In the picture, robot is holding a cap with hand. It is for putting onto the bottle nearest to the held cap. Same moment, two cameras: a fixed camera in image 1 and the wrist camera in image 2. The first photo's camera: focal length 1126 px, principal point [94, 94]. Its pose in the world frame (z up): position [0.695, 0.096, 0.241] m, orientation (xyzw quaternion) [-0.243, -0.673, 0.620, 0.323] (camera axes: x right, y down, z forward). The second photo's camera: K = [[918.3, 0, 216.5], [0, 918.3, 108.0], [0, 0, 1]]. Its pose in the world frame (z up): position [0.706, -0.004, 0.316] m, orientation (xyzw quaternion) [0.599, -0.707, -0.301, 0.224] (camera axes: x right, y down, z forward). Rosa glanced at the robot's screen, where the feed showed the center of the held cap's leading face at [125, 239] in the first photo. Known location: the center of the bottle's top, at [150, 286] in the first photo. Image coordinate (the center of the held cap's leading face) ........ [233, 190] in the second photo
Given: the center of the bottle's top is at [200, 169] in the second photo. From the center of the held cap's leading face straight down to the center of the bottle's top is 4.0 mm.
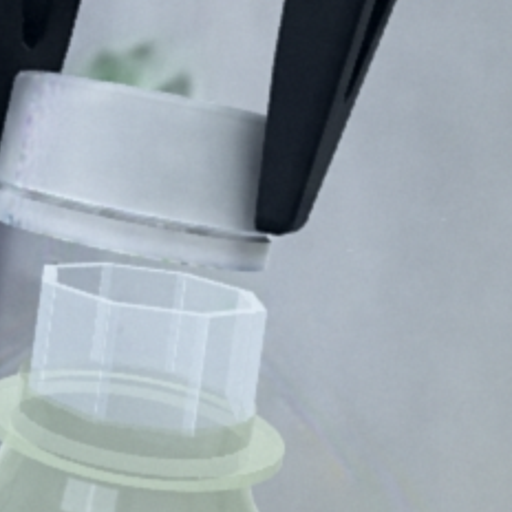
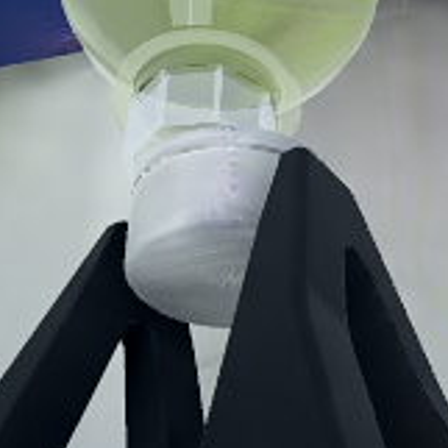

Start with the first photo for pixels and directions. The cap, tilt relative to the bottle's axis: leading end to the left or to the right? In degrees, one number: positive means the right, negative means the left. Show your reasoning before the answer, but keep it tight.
Leading end at [125, 239]
10 mm back along its center line: [143, 149]
If it were straight, that would be at [137, 148]
The difference has a component of 5.4 px to the right
At about 9.18 px/mm, that's 5.4 / 9.18 = 0.6 mm
Its tail end leans asin(0.6 / 10) = 3° that way, so its leading end points to the left
Answer: -3
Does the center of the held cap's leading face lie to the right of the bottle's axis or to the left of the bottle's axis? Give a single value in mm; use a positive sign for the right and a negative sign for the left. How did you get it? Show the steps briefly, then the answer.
Leading end at [125, 239], bottle at [150, 286]
Gap along the axis ≈ 4.0 mm
Pushed straight on, it lands at [120, 275]
Its miss has a component of 31.2 px to the left
Scale that way ≈ 9.35 px/mm
Offset = 31.2 / 9.35 = 3.3 mm
Answer: -3.3
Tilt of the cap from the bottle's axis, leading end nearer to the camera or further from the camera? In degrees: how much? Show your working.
If it were straight, the cap would be seen about 82° from end-on
It's seen about 85° from end-on
Its tail end leans 85 - 82 = 3° further from the camera, so its leading end points nearer to the camera
Answer: 3° nearer
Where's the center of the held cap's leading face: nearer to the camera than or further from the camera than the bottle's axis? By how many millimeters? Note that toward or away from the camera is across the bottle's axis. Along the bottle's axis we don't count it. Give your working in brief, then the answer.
The first photo: leading end at [125, 239], bottle at [150, 286]
The second photo: leading end at [233, 190], bottle at [200, 169]
Let g be the gap along the axis, d the offset away from the first photo's camera, and s the offset to the right in the first photo
s ≈ -3.3 mm
In the first photo it looks 4.7 mm out along the axis: 0.98 g + 0.18 d = 4.7
In the second photo it looks 5.3 mm across the axis (right is positive): 0.8 d - 0.59 s = 5.3
Solving: g = 4.0 mm, d = 4.2 mm
Answer: 4.2 mm further
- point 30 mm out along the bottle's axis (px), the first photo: [189, 3]
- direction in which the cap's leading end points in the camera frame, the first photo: [-0.19, 0.98, -0.03]
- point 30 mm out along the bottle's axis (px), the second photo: [187, 336]
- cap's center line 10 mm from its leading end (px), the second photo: [231, 245]
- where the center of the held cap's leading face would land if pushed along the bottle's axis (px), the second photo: [234, 171]
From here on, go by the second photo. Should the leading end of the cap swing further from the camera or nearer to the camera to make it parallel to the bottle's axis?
further
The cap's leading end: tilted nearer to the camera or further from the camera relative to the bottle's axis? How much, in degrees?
5° nearer
